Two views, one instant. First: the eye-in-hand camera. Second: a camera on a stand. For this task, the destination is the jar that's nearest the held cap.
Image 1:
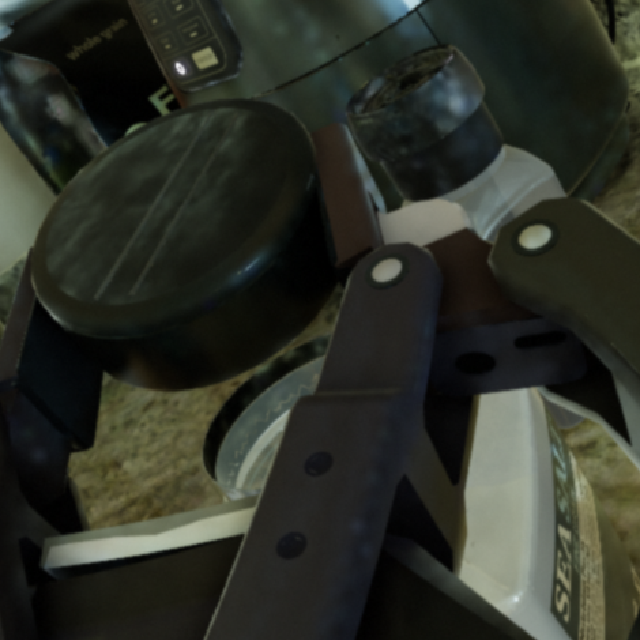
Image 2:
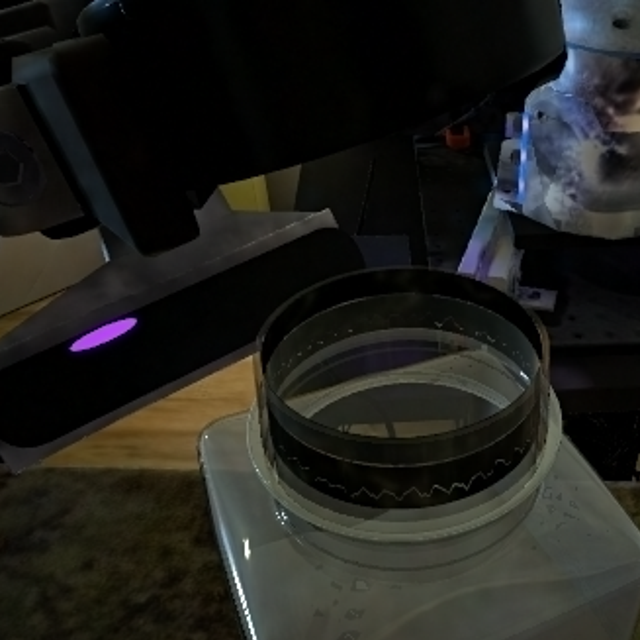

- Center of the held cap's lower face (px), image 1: (210, 269)
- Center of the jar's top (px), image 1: (296, 405)
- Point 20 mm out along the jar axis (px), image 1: (245, 337)
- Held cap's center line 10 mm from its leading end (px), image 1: (186, 233)
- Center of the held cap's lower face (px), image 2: (360, 111)
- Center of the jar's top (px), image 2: (403, 340)
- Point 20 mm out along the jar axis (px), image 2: (398, 230)
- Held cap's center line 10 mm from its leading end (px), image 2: (332, 29)
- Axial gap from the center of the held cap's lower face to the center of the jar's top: 37.2 mm
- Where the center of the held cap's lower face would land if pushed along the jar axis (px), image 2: (377, 341)
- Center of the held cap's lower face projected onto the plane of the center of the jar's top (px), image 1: (311, 405)
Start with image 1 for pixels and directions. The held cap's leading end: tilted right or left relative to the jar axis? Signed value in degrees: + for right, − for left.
0
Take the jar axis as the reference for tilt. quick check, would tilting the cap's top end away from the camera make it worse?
no
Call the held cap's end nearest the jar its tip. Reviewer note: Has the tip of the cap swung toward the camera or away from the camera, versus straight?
The tip has swung 20° away from the camera.
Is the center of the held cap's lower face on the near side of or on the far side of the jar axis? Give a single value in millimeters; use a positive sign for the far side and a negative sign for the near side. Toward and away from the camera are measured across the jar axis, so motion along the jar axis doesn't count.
-3.4
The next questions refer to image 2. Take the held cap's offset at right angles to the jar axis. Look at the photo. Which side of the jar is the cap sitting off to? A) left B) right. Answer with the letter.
A
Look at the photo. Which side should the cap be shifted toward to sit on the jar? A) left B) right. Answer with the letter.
B
